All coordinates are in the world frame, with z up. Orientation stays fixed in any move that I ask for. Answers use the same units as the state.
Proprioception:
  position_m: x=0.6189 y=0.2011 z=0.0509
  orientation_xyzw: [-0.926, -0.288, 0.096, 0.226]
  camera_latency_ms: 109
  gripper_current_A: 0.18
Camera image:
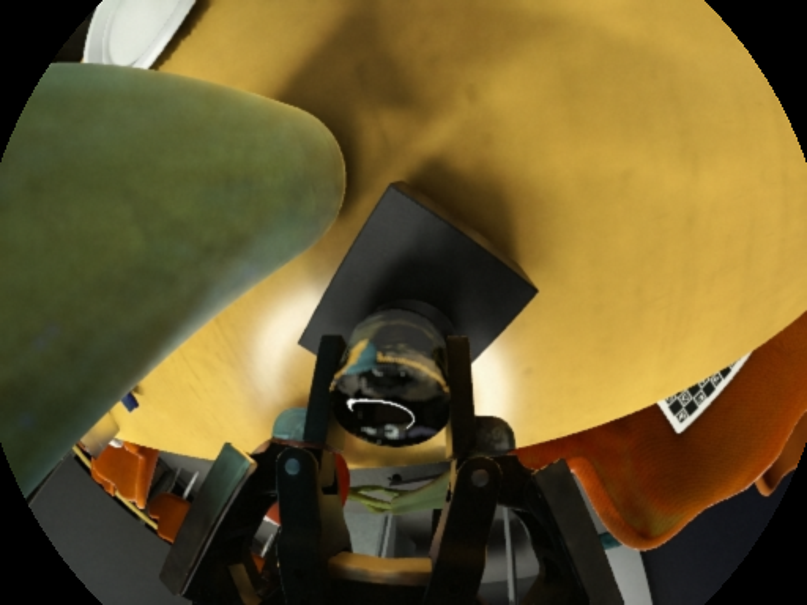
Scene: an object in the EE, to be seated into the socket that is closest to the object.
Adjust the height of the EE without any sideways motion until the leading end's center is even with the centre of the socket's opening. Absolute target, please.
x=0.6189 y=0.2011 z=0.0461
